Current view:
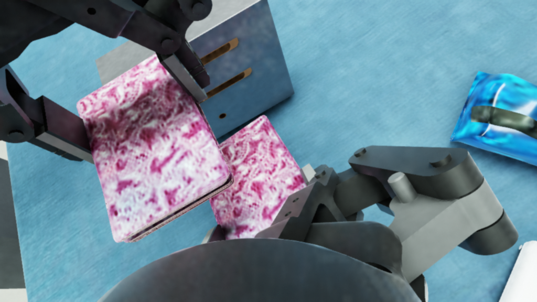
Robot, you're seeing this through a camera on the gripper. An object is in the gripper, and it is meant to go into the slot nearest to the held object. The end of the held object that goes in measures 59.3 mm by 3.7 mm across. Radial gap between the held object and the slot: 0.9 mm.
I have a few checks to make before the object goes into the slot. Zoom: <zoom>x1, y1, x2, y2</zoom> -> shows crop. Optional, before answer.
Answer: <zoom>70, 30, 340, 300</zoom>
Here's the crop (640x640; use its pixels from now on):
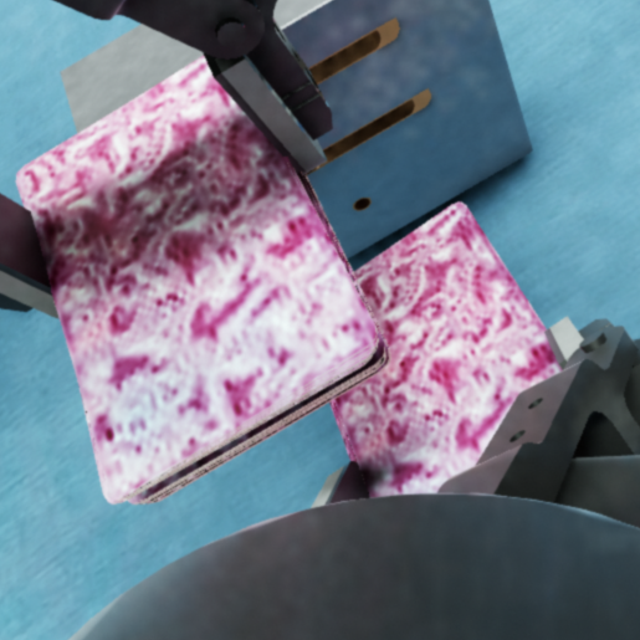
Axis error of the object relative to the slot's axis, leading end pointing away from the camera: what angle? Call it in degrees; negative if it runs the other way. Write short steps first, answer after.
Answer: Leading end at (379, 258)
50 mm back along its center line: (445, 393)
If it were straight, that would be at (453, 405)
The difference has a component of 11.3 px nearer to the camera
At about 1.39 px/mm, that's 11.3 / 1.39 = 8.1 mm
Its tail end leans asin(8.1 / 50) = 9° that way, so its leading end points further from the camera
=> 9
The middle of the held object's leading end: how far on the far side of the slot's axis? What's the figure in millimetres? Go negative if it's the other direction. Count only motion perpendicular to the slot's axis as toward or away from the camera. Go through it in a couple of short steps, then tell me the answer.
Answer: Leading end at (379, 258), slot at (326, 156)
Gap along the axis ≈ 34.2 mm
Pushed straight in, it lands at (336, 175)
Its miss has a component of 21.7 px further from the camera
Scale that way ≈ 2.2 px/mm
Offset = 21.7 / 2.2 = 9.9 mm
=> 9.9
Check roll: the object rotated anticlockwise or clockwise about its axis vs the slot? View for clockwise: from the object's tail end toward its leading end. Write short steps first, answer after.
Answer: Across its leading end, its midline runs from (297, 313) to (462, 202)
Matched to the slot, that would run from (292, 309) to (465, 207)
So it's rolled about 5° anticlockwise
=> anticlockwise
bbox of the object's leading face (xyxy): [300, 199, 459, 315]
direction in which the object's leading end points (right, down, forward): [-0.40, -0.69, 0.60]
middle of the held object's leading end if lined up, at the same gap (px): (369, 241)
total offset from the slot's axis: 9.9 mm
